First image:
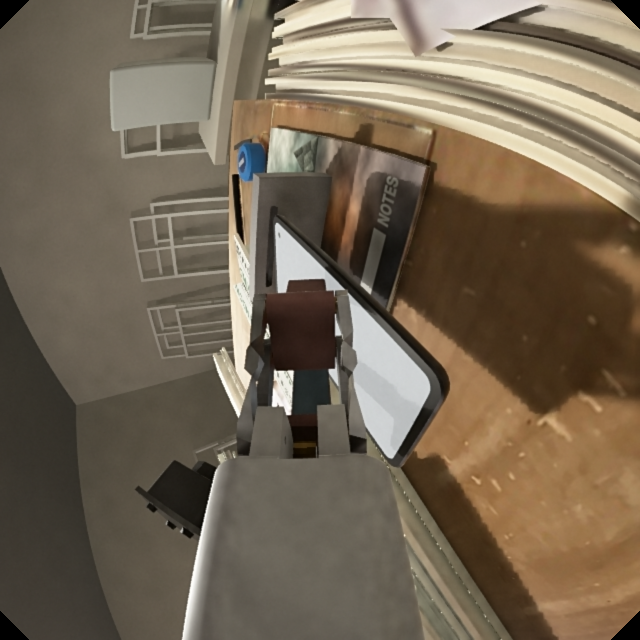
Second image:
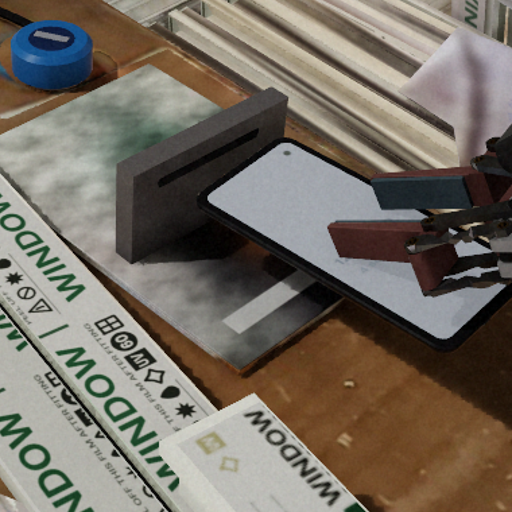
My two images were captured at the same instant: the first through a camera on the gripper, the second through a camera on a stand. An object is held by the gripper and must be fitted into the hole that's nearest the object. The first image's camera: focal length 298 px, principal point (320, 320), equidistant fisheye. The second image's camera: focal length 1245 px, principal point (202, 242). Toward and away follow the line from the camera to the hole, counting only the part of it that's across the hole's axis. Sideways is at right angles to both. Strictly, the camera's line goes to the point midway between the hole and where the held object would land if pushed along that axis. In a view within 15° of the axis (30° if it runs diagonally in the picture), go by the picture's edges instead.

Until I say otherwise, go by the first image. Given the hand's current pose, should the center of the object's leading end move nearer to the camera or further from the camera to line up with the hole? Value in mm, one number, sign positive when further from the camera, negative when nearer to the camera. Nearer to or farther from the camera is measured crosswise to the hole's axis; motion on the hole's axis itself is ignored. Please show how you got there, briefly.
The first image: leading end at (277, 257), hole at (270, 249)
The second image: leading end at (237, 168), hole at (209, 157)
Let g be the gap along the axis, d the offset away from the first image's camera, and s the offset to the right in the first image
s ≈ -0.2 mm
In the first image it looks 8.8 mm out along the axis: 0.58 g + 0.82 d = 8.8
In the second image it looks 17.3 mm out along the axis: 0.83 g - 0.06 d + 0.55 s = 17.3
Solving: g = 20.7 mm, d = -3.9 mm
=> 3.9

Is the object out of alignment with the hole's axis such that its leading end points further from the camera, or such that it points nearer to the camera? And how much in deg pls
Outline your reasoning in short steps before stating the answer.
If it were straight, the object would be seen about 37° from end-on
It's seen about 33° from end-on
Its back end leans 37 - 33 = 4° nearer to the camera, so its leading end points further from the camera
=> further, 4 degrees

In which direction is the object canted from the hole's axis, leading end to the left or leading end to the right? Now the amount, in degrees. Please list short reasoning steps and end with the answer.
Leading end at (277, 257)
50 mm back along its center line: (301, 286)
If it were straight, that would be at (303, 289)
The difference has a component of 0.4 px to the left
At about 1.38 px/mm, that's 0.4 / 1.38 = 0.3 mm
Its back end leans asin(0.3 / 50) = 0° that way
=> 0 degrees

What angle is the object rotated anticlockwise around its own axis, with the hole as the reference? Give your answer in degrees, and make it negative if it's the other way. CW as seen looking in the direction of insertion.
5
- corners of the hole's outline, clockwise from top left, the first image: (270, 206), (278, 205), (271, 286), (265, 287)
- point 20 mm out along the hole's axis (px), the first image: (279, 259)
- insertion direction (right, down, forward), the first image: [-0.49, -0.62, 0.62]
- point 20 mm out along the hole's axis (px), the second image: (232, 172)
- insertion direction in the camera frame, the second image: [-0.68, -0.51, 0.53]
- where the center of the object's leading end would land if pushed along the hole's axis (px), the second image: (213, 152)
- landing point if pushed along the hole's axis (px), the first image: (268, 246)

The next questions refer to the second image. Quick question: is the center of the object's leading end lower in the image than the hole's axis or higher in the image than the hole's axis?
higher
